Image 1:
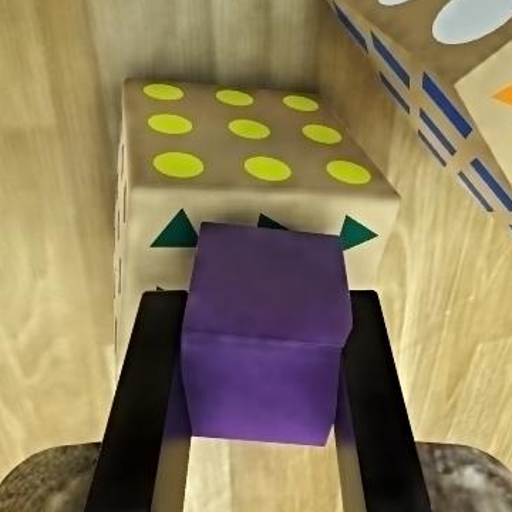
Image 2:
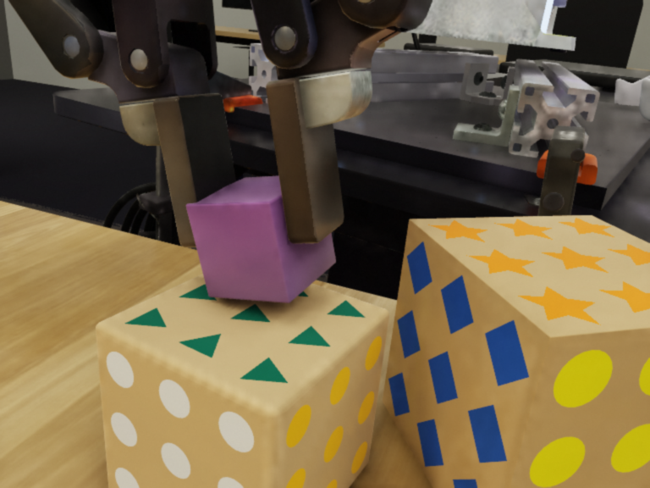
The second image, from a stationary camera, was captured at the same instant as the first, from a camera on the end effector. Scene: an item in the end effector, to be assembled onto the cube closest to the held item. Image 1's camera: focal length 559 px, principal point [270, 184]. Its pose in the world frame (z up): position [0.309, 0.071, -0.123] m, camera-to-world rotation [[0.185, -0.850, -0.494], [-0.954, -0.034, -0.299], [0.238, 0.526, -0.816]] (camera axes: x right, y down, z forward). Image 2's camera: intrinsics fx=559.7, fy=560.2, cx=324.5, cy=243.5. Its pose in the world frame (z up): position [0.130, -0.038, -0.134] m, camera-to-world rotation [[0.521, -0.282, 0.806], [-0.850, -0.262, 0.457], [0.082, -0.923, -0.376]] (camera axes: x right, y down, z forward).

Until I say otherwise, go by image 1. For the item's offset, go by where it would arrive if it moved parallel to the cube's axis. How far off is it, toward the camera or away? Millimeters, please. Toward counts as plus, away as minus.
+10.7 mm

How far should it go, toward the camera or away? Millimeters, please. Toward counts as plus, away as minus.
-10.7 mm

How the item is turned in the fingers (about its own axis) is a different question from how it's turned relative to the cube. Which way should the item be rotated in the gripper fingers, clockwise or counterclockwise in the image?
Counterclockwise

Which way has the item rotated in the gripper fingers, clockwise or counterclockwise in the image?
Clockwise

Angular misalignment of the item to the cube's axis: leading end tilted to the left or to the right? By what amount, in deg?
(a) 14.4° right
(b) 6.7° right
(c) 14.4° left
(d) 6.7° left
a

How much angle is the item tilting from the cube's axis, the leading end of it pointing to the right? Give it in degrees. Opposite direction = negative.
14.4

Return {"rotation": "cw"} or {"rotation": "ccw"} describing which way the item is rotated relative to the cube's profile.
{"rotation": "ccw"}

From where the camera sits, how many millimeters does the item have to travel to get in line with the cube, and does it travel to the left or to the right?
3.1 mm, to the left

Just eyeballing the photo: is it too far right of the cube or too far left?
It's too far right.
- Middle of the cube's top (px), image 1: [254, 302]
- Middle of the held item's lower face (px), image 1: [263, 279]
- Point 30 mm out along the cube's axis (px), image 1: [293, 430]
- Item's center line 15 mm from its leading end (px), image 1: [261, 342]
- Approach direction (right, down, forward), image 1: [-0.24, -0.53, 0.82]
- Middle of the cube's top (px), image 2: [252, 314]
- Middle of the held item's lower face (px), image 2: [274, 279]
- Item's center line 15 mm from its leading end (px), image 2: [263, 226]
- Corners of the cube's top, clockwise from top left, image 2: [92, 321], [238, 254], [391, 308], [274, 411]
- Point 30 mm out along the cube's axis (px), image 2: [256, 202]
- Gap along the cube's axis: 5.3 mm
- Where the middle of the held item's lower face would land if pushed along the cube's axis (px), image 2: [273, 297]
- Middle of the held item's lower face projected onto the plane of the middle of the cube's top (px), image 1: [257, 261]

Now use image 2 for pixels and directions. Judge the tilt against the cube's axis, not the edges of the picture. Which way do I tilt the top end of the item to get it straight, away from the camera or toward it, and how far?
Toward the camera, 4.4 degrees

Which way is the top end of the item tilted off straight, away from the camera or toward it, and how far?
Away from the camera, 4.4 degrees

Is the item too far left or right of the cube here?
right
